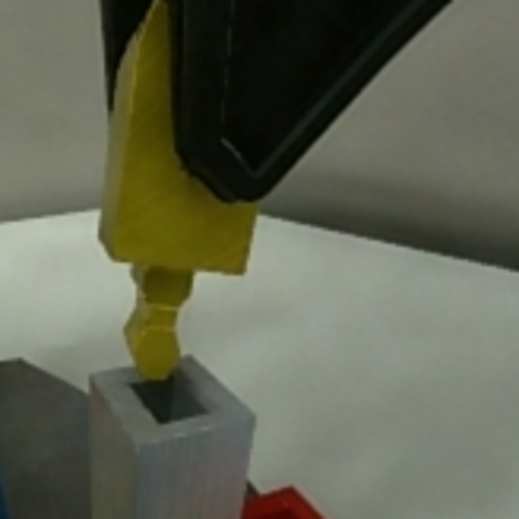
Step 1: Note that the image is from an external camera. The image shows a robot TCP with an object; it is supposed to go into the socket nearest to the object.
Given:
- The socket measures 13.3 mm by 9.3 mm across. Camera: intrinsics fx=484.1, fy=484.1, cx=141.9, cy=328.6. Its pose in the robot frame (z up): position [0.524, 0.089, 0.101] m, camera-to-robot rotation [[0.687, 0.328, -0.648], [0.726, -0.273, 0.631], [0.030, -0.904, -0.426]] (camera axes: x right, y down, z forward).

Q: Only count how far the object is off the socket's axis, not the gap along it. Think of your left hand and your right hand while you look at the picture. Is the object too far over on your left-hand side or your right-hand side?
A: It's too far over on the left-hand side.
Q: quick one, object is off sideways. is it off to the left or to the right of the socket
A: to the left
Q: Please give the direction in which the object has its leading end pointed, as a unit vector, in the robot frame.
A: [0.02, -0.18, -0.98]
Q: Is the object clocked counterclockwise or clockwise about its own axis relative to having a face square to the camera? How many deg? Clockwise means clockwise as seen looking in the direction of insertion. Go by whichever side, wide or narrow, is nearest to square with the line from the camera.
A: counterclockwise, 14°
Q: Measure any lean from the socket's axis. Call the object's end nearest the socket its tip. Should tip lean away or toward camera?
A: away
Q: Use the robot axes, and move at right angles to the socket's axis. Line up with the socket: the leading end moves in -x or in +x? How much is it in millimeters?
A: +x, 5.9 mm
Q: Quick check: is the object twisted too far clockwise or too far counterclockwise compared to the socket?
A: clockwise
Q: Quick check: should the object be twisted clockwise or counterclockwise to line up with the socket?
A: counterclockwise
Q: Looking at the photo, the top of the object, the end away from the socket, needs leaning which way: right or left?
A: left
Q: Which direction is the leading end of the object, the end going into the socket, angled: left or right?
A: left
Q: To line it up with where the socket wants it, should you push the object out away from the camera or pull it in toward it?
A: Pull in
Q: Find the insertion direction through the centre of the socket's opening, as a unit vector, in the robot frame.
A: [0.00, 0.00, -1.00]
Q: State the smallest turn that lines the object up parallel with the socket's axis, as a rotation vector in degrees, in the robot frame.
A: [10, 1, 0]
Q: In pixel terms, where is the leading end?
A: (146, 366)
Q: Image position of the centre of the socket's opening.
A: (167, 392)
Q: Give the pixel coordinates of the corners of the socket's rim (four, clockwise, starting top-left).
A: (123, 377), (176, 367), (217, 409), (157, 423)
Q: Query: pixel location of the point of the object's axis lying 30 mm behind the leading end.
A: (173, 189)
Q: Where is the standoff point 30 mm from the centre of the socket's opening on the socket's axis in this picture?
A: (179, 214)
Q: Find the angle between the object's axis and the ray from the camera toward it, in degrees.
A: 69°
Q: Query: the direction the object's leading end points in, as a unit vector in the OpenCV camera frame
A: [-0.14, 0.95, 0.29]
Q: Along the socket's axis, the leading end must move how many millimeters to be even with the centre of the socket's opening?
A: 2.4 mm
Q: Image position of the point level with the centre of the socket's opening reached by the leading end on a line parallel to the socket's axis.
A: (145, 377)
